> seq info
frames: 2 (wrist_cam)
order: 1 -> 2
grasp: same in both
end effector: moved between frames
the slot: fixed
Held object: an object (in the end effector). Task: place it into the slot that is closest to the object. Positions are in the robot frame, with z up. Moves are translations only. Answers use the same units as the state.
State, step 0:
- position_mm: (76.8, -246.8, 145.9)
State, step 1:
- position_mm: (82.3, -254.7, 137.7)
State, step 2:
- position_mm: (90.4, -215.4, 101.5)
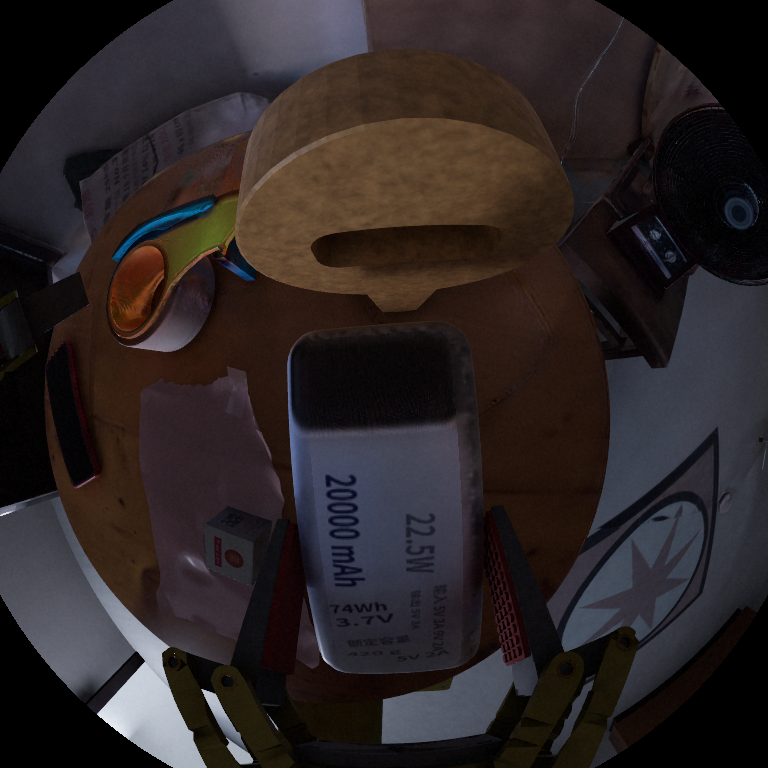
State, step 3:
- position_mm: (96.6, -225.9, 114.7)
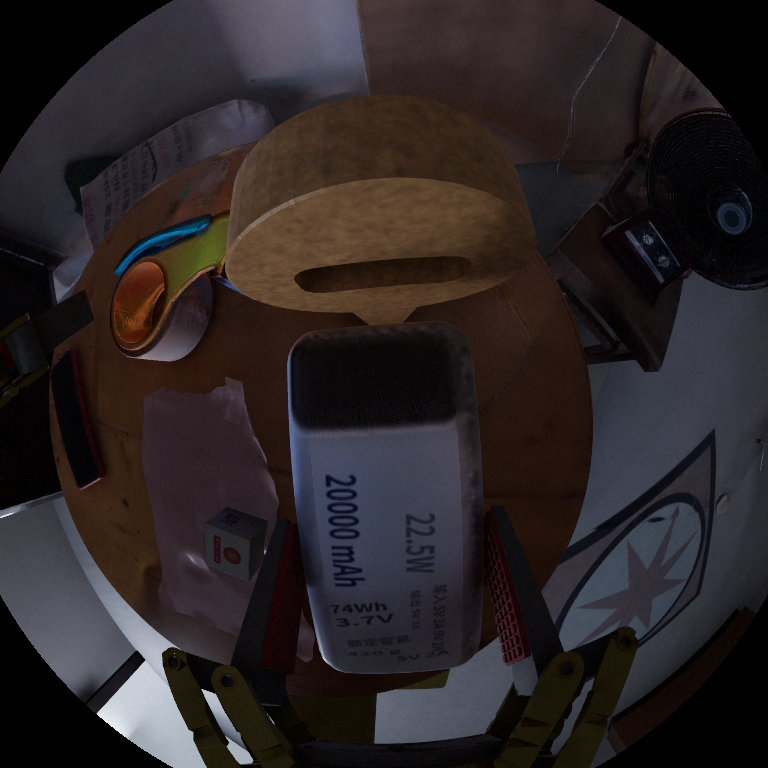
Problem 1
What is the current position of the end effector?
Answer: (96.6, -225.9, 114.7)
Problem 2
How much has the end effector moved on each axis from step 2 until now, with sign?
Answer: (6.2, -10.5, 13.2)
